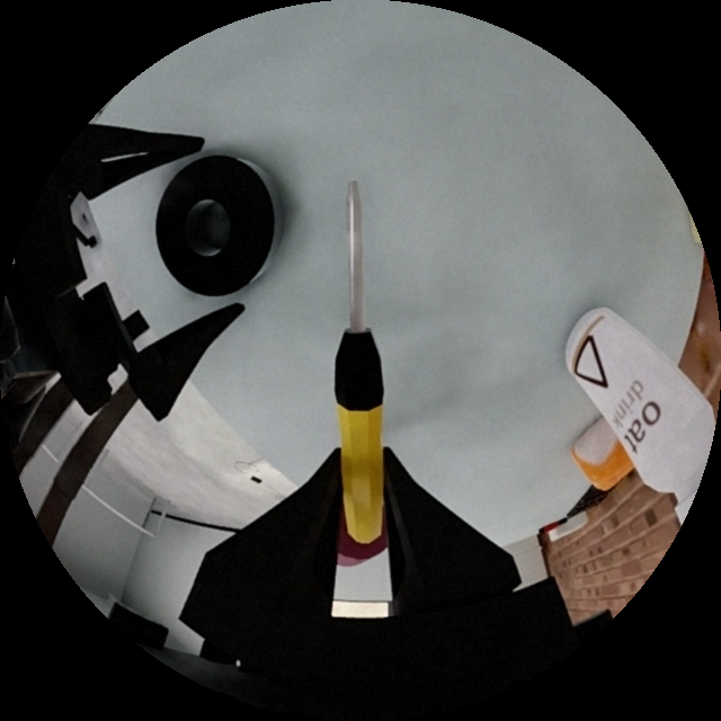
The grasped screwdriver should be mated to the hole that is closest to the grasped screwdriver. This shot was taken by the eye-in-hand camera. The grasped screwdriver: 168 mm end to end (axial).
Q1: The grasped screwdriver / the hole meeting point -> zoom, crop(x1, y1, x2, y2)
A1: crop(320, 460, 470, 610)
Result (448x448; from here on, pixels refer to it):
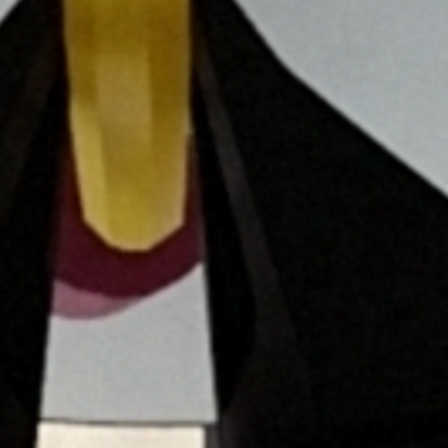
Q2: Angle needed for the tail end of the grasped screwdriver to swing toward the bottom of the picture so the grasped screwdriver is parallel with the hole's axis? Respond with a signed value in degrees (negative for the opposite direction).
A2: +14
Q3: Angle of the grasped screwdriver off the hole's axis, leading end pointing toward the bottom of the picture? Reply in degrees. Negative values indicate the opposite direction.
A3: +14
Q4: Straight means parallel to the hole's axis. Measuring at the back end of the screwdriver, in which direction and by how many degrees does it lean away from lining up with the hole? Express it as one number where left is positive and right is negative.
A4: +15°
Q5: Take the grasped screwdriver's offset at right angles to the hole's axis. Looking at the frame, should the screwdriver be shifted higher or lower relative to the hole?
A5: Higher
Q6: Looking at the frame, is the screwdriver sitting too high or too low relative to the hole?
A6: Too low
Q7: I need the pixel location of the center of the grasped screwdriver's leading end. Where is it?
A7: (135,225)
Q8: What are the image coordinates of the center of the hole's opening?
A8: (116,195)
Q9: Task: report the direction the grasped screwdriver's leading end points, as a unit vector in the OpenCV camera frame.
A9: [0.03, 0.93, 0.37]
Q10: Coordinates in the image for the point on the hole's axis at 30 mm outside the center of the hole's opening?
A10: (153,153)
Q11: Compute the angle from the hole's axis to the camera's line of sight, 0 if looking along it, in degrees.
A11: 21 degrees
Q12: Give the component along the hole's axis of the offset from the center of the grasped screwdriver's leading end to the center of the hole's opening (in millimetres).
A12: 17.7 mm
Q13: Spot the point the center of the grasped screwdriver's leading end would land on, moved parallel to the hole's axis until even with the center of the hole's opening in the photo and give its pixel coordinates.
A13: (115,243)
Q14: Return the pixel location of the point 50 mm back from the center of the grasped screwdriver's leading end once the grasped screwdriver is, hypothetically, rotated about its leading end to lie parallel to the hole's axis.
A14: (223,142)
